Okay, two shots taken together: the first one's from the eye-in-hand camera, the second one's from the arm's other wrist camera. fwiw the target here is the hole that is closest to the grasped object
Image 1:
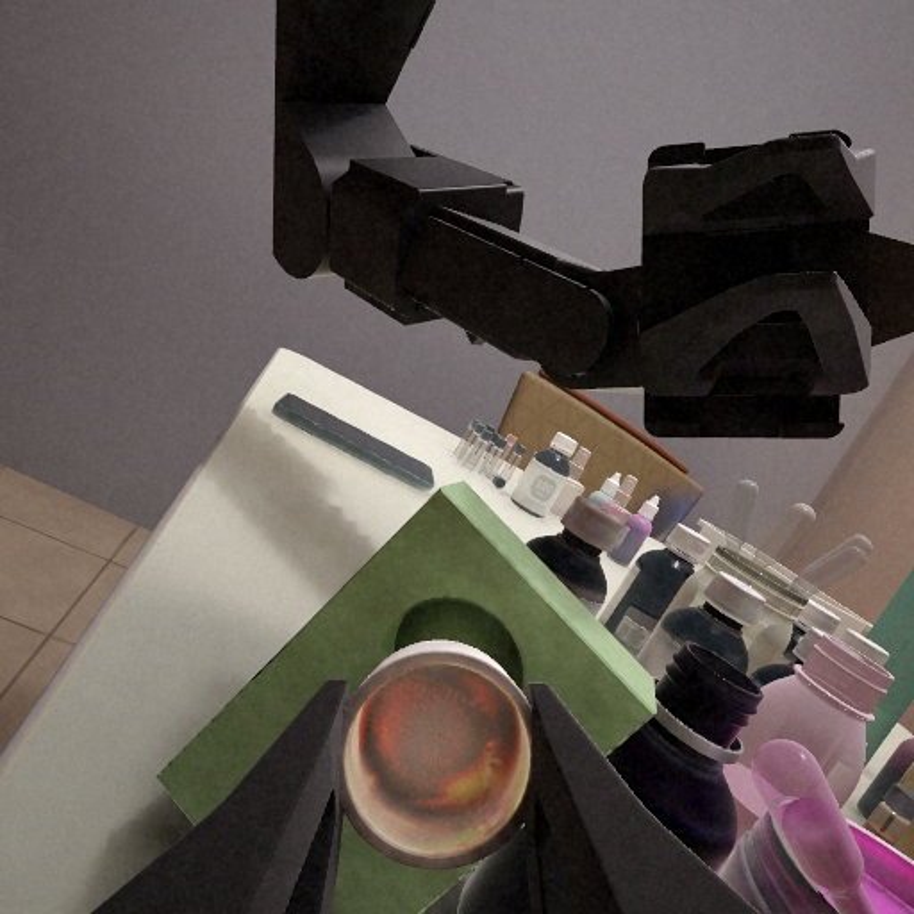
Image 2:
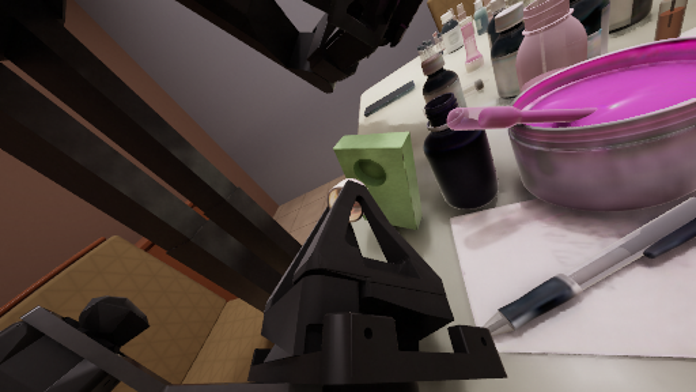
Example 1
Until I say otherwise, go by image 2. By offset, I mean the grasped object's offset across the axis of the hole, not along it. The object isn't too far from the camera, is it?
No, it isn't.
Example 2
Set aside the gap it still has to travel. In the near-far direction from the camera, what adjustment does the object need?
Move it farther from the camera.
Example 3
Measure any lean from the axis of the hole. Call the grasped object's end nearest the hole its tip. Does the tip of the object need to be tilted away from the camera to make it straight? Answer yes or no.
no
